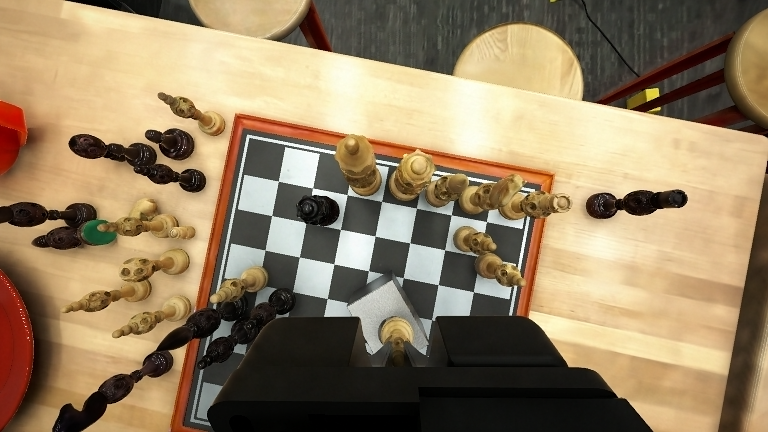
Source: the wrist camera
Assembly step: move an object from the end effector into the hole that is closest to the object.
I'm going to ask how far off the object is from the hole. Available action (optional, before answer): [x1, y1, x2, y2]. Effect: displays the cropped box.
[280, 232, 480, 432]
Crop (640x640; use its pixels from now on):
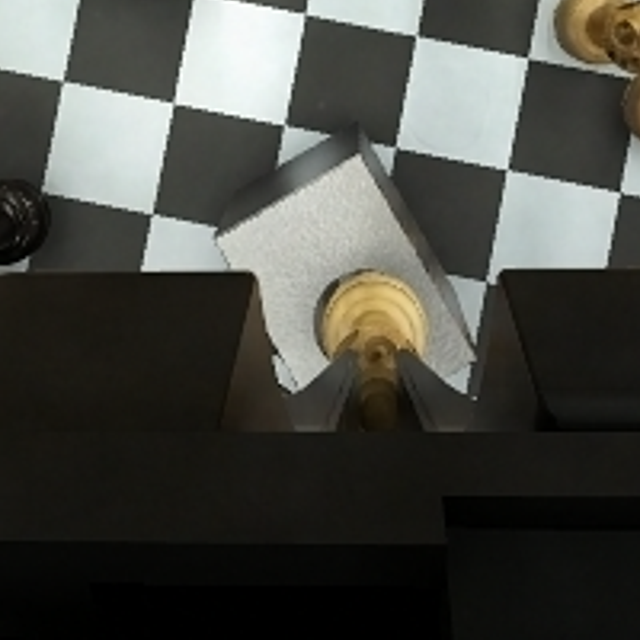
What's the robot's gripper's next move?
Swing the object's rear end 13° away from the camera, pivoting on its leading end. Move the object 2.4 mm left and 4.0 mm away from the camera. Then guide it straight in.
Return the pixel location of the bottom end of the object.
[374, 329]
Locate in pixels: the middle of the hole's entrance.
[365, 323]
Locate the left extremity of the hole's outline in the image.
[311, 326]
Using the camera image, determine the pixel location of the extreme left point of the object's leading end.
[321, 332]
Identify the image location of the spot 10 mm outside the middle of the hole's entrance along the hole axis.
[366, 341]
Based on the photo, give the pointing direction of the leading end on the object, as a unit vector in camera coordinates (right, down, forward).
[0.04, 0.25, 0.97]
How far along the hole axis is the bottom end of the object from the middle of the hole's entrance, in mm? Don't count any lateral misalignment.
11.9 mm
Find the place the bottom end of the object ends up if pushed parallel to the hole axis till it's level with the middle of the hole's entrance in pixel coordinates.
[372, 308]
